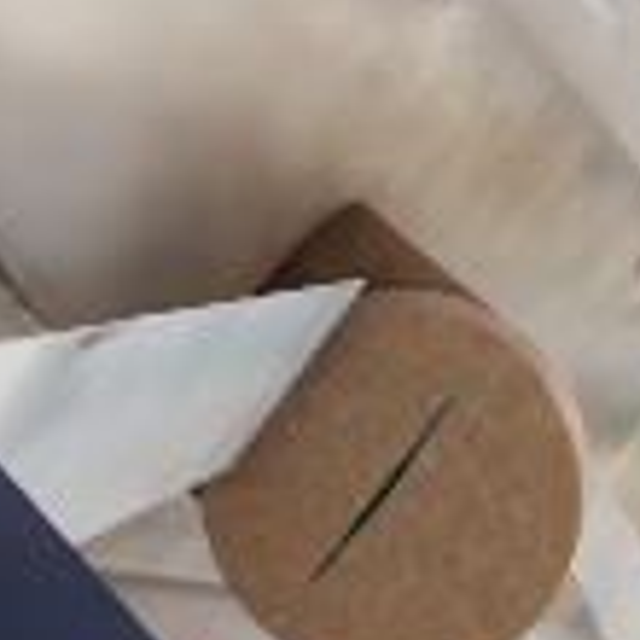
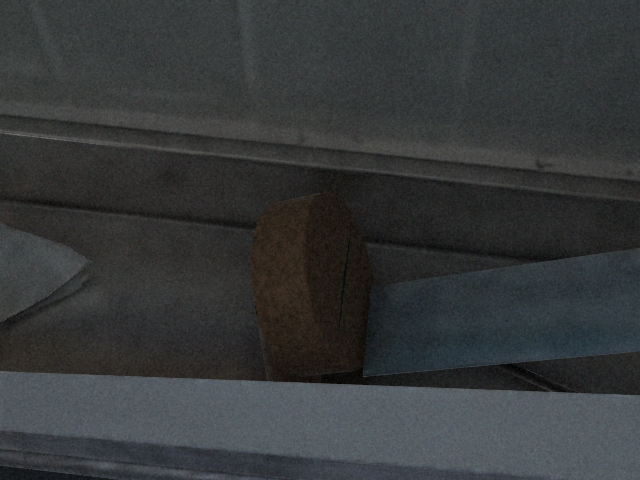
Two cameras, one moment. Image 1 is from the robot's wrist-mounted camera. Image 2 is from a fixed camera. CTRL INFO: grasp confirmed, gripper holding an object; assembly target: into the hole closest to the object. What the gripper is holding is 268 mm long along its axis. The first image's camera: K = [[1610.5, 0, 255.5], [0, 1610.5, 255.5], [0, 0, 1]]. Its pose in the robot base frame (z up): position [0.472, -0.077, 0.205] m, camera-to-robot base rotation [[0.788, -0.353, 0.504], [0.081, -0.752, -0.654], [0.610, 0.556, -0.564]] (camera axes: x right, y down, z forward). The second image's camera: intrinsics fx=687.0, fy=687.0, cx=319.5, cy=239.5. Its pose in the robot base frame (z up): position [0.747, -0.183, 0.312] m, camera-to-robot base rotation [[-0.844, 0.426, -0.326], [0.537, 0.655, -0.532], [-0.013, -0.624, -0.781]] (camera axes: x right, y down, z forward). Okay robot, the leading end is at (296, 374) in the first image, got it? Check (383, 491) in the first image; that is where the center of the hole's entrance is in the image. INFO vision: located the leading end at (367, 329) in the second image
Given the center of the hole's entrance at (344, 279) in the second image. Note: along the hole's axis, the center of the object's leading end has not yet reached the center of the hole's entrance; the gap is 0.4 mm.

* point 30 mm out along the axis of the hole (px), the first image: (352, 519)
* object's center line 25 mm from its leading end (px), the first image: (262, 386)
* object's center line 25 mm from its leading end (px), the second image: (418, 323)
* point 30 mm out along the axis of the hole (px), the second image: (408, 269)
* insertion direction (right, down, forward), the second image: [-0.91, 0.17, 0.39]
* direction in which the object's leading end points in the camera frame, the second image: [-0.91, 0.16, 0.37]
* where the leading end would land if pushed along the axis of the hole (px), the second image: (366, 329)
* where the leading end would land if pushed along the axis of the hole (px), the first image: (297, 374)
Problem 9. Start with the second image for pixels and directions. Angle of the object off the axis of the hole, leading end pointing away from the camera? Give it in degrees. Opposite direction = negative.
-1
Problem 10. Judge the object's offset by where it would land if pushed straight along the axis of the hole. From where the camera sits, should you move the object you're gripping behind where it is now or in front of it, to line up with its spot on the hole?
In front
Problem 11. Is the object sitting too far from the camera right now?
Yes
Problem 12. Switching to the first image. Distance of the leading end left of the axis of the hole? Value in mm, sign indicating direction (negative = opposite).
18.6
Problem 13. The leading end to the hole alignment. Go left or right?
right
